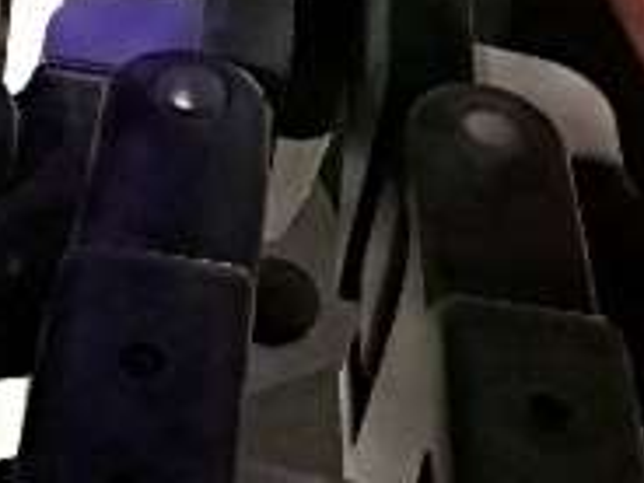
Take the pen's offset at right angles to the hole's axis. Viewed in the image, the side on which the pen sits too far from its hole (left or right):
Left

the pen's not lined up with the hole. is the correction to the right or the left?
to the right

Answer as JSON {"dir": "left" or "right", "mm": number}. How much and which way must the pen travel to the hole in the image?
{"dir": "right", "mm": 1.2}

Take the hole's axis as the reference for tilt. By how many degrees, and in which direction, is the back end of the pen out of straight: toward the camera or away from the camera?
8°, away from the camera

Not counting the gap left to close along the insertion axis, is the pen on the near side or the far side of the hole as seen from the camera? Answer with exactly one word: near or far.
near

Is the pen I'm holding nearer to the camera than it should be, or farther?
It's nearer than it should be.

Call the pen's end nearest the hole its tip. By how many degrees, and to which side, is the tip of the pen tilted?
5° to the left

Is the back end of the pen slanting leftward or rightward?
It slants rightward.
